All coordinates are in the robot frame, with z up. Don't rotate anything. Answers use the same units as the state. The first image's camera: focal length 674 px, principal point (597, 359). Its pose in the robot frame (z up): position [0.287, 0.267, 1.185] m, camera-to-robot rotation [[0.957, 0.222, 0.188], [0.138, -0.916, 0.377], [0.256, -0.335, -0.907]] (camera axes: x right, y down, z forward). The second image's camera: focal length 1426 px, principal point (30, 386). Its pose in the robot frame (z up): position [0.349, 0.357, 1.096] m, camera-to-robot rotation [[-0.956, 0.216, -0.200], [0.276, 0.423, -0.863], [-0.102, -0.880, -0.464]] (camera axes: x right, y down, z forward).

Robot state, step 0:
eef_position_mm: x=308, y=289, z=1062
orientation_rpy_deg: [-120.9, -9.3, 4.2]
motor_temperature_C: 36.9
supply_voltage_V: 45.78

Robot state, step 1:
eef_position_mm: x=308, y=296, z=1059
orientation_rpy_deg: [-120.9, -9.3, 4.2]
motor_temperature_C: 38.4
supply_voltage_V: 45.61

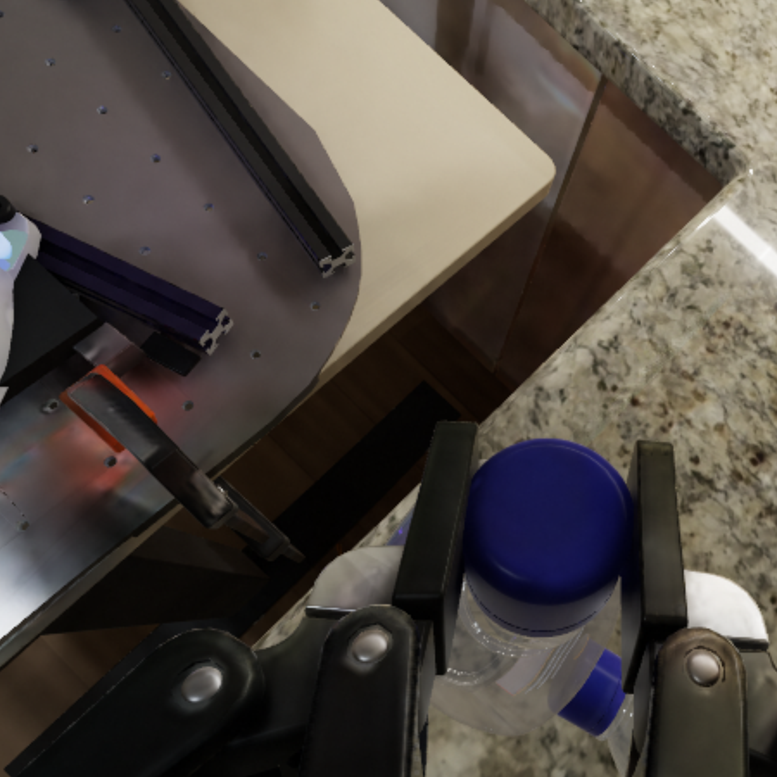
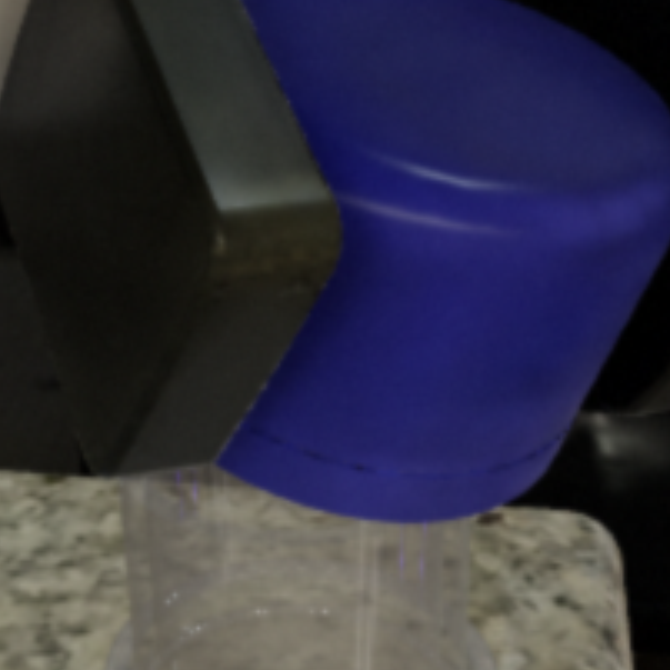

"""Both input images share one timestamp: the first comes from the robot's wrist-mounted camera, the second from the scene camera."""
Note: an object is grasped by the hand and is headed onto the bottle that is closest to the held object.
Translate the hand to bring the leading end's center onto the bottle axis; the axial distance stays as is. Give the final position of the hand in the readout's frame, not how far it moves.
x=310, y=292, z=1059
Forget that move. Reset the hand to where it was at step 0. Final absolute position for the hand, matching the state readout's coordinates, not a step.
x=308, y=289, z=1062
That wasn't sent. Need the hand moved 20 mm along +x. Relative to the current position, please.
x=20, y=0, z=0
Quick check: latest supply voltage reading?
45.61 V
